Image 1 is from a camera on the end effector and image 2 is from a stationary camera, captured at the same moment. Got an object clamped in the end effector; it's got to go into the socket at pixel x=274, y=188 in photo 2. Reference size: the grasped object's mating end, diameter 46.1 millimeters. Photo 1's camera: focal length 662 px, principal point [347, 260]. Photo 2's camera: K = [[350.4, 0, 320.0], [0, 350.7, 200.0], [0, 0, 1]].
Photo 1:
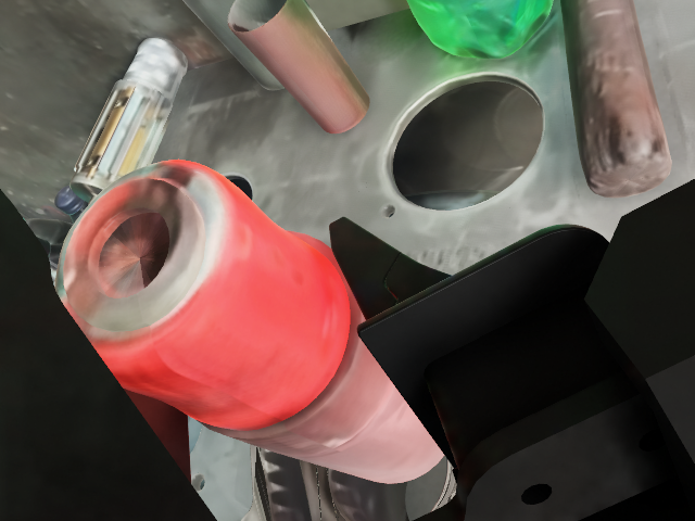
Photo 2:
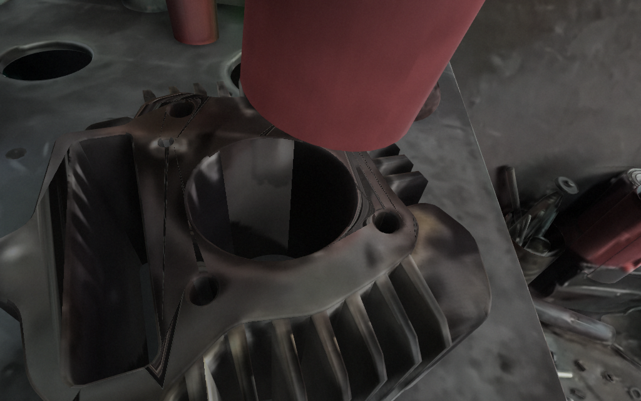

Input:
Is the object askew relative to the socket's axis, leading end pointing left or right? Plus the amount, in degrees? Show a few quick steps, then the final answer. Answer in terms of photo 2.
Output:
Leading end at [330, 87]
10 mm back along its center line: [341, 52]
If it were straight, that would be at [335, 49]
The difference has a component of 5.9 px right
At about 4.16 px/mm, that's 5.9 / 4.16 = 1.4 mm
Its rear end leans asin(1.4 / 10) = 8° that way, so its leading end points left
Answer: 8 deg left
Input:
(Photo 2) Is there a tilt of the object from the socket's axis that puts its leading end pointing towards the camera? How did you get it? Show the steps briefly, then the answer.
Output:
Leading end at [330, 87]
10 mm back along its center line: [341, 52]
If it were straight, that would be at [335, 49]
The difference has a component of 1.3 px towards the camera
At about 1.92 px/mm, that's 1.3 / 1.92 = 0.7 mm
Its rear end leans asin(0.7 / 10) = 4° that way, so its leading end points away from the camera
Answer: No
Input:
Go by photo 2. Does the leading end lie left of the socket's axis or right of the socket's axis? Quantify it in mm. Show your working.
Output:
Leading end at [330, 87], socket at [274, 188]
Gap along the axis ≈ 26.0 mm
Pushed straight in, it lands at [320, 161]
Its miss has a component of 43.8 px right
Scale that way ≈ 3.32 px/mm
Offset = 43.8 / 3.32 = 13.2 mm
Answer: 13.2 mm right
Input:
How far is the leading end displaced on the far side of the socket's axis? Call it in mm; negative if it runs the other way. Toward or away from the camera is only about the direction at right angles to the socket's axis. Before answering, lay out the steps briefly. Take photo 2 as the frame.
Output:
Photo 2: leading end at [330, 87], socket at [274, 188]
Photo 1: leading end at [391, 412], socket at [385, 465]
Let g be the gap along the axis, d the offset away from photo 2's camera, and s the offset to the right in photo 2
s ≈ 13.2 mm
In photo 2 it looks 26.5 mm out along the axis: 0.69 g + 0.72 d - 0.07 s = 26.5
In photo 1 it looks -16.8 mm across the axis (down is positive): -0.94 d - 0.33 s = -16.8
Solving: g = 25.9 mm, d = 13.2 mm
Answer: 13.2
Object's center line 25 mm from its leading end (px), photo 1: [366, 396]
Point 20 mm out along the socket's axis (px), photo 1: [360, 454]
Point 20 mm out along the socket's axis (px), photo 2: [274, 132]
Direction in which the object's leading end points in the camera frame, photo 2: [-0.24, 0.60, 0.77]
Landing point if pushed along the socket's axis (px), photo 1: [421, 430]
